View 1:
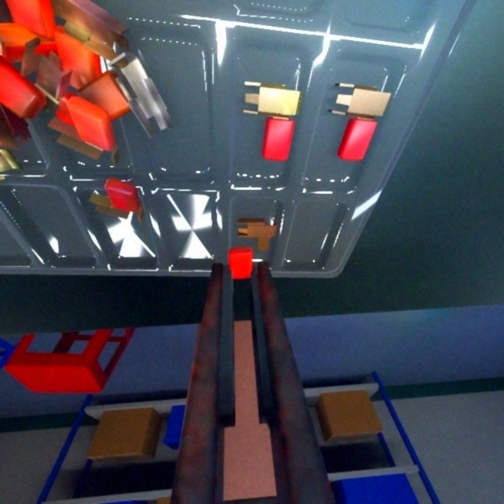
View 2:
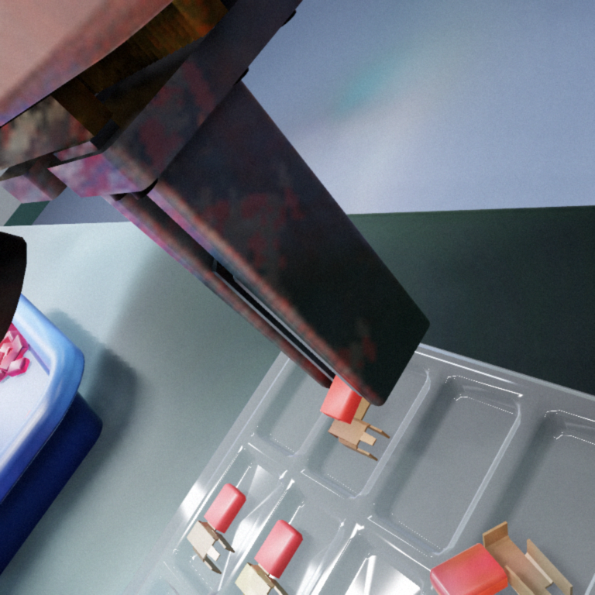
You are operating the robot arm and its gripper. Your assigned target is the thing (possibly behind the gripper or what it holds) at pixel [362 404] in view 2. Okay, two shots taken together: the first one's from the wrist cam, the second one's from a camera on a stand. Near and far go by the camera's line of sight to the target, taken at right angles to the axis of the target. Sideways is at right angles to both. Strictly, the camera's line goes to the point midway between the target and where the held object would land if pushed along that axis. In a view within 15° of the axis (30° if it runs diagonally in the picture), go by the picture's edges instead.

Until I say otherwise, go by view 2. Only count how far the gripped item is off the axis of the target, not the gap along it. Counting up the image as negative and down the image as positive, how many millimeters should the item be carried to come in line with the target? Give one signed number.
-0.6 mm
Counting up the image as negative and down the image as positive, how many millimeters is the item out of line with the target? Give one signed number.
+0.6 mm
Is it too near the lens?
Yes
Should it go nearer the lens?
No
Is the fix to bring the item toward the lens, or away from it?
Away from the lens, 10.4 mm.
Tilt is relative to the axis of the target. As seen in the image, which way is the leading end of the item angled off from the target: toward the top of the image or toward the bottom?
top
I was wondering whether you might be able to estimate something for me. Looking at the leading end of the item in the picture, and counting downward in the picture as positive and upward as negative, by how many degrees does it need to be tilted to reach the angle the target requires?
+7°
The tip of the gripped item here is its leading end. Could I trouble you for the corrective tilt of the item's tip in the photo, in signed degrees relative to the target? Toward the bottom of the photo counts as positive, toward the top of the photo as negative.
+7°
